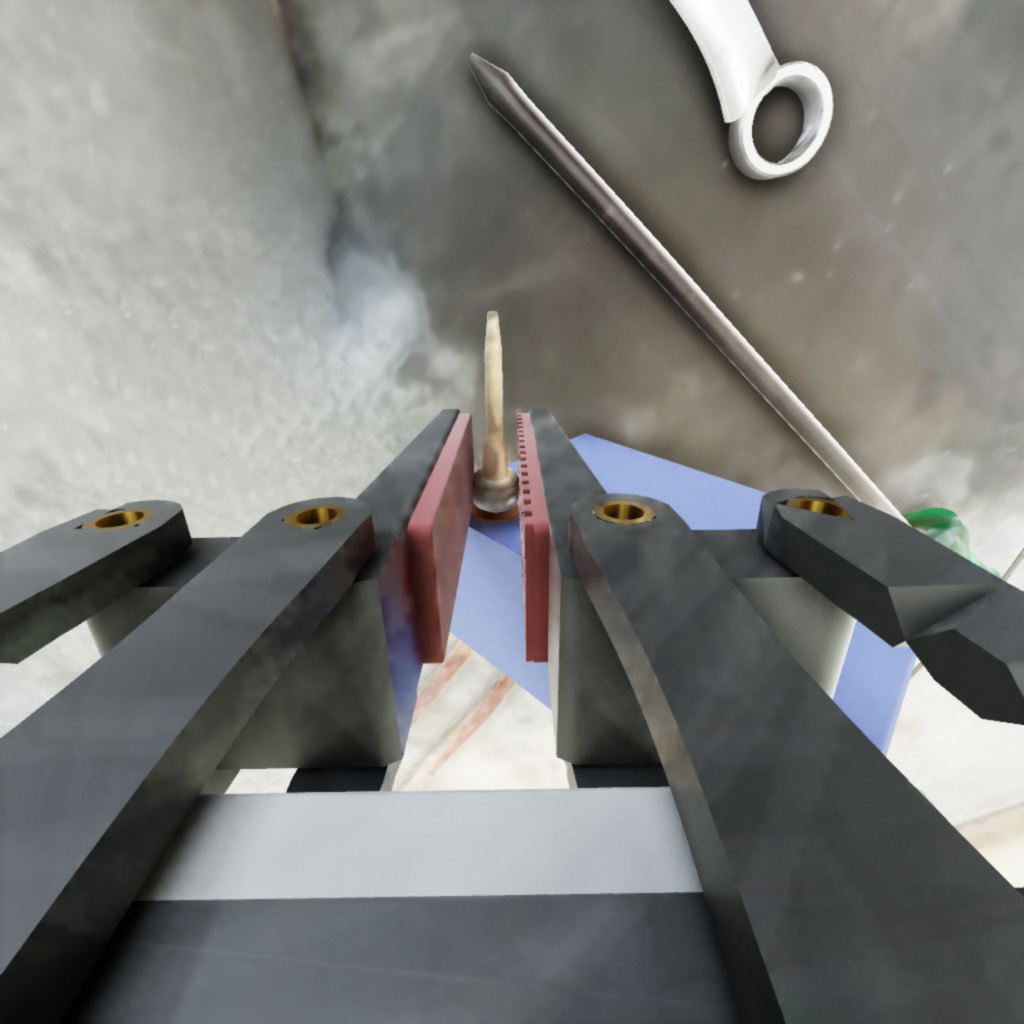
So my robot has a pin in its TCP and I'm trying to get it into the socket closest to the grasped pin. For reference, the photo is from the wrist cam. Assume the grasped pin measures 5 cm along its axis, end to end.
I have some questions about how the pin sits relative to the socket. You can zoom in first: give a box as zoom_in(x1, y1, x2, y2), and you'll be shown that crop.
zoom_in(360, 310, 630, 580)
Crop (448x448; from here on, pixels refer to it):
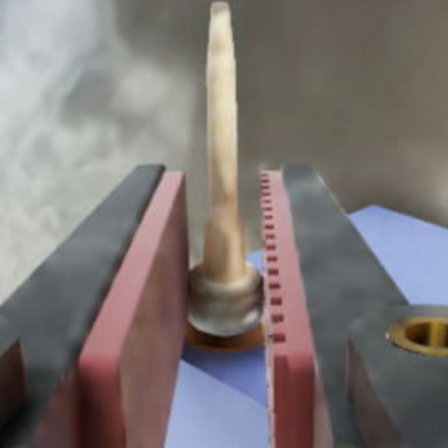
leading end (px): (225, 322)
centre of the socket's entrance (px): (223, 328)
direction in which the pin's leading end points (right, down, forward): [-0.01, 0.76, 0.65]
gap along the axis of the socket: 3.9 mm
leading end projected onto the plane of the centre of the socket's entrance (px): (225, 343)

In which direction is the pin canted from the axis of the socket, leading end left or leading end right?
right

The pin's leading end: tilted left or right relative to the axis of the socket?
right

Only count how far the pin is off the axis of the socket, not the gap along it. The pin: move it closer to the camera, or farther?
Farther

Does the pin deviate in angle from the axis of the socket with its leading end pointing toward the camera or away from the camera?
away

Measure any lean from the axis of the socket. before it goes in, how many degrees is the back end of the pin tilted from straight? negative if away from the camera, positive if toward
+11°
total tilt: 11°
